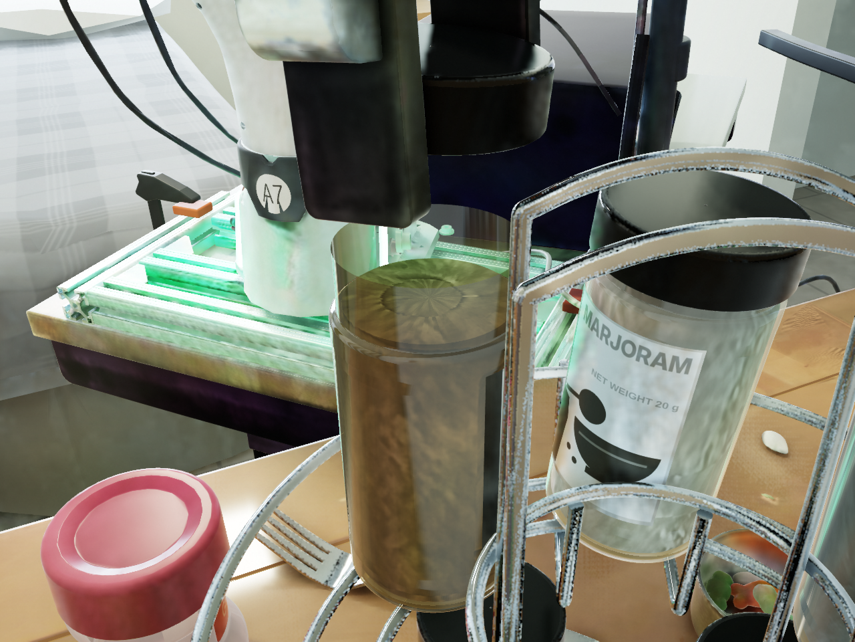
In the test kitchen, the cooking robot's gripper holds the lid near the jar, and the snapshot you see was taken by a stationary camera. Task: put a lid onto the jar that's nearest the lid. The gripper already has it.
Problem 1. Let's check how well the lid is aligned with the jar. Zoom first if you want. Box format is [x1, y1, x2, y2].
[220, 0, 630, 410]
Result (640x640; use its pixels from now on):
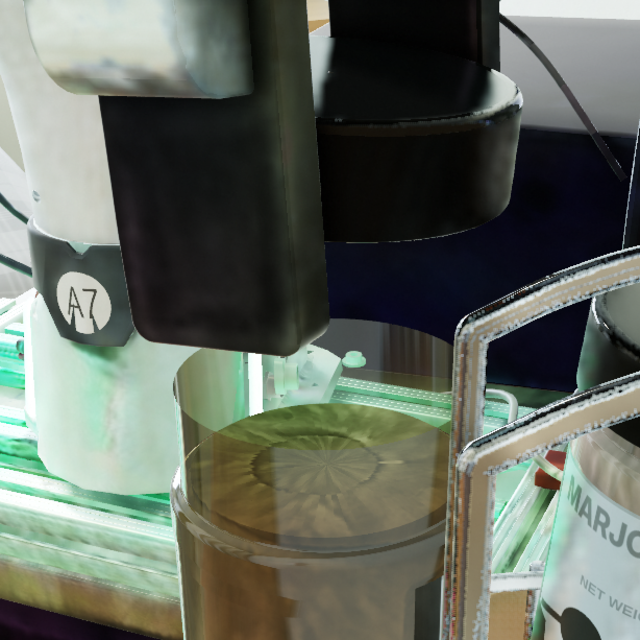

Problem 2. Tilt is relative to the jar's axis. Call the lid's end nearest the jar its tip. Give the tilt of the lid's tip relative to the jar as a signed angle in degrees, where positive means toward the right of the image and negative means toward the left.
-5°

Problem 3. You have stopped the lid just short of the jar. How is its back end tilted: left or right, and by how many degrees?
Right, 5°

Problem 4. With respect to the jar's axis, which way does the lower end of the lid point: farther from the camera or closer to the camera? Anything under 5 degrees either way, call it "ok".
ok

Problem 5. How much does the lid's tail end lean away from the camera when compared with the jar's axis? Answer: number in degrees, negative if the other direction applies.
-1
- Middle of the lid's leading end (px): (323, 179)
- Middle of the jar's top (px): (326, 463)
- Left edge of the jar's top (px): (189, 466)
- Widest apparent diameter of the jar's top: 273 px
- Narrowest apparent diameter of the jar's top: 132 px
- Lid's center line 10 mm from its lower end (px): (329, 94)
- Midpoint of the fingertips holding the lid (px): (341, 283)
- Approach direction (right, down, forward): [0.02, 0.86, 0.51]
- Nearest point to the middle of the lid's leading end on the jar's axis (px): (320, 179)
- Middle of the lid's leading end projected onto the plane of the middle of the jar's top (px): (329, 463)
